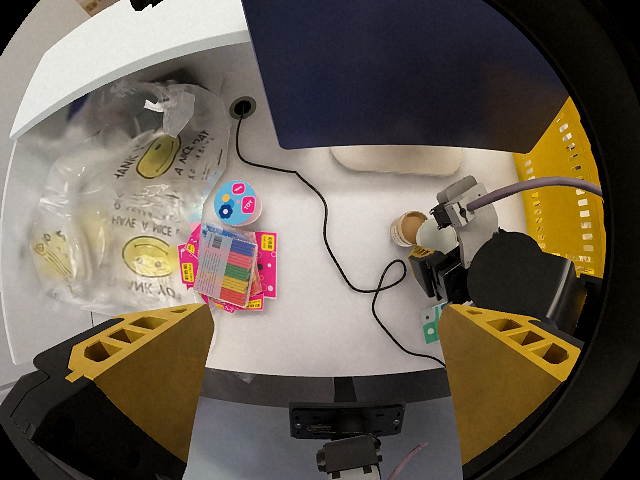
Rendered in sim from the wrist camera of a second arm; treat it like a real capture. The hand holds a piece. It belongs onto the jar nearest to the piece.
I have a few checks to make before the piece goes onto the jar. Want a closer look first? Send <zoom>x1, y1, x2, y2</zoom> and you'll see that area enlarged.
<zoom>380, 190, 480, 290</zoom>
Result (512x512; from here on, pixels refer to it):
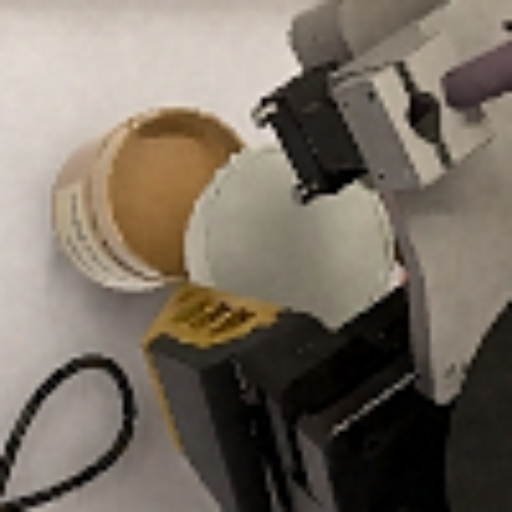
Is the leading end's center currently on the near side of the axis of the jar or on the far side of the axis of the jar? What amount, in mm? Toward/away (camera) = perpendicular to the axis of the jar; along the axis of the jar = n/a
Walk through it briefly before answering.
Leading end at (282, 254), jar at (184, 192)
Gap along the axis ≈ 23.5 mm
Pushed straight on, it lands at (248, 259)
Its miss has a component of 49.8 px to the far side
Scale that way ≈ 3.22 px/mm
Offset = 49.8 / 3.22 = 15.5 mm
Answer: 15.5 mm to the far side
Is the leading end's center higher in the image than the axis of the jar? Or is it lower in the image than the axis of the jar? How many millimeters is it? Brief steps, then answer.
Leading end at (282, 254), jar at (184, 192)
Gap along the axis ≈ 23.5 mm
Pushed straight on, it lands at (248, 259)
Its miss has a component of 77.7 px toward the bottom of the picture
Scale that way ≈ 3.58 px/mm
Offset = 77.7 / 3.58 = 21.7 mm
Answer: 21.7 mm lower
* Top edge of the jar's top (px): (166, 106)
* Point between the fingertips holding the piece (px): (270, 249)
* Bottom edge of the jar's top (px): (201, 279)
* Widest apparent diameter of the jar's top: 175 px
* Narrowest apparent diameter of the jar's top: 157 px
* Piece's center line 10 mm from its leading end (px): (293, 244)
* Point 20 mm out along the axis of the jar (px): (210, 185)
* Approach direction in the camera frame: [0.02, 0.05, 1.00]
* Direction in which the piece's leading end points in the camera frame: [0.14, 0.27, 0.95]
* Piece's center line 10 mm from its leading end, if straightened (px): (298, 252)
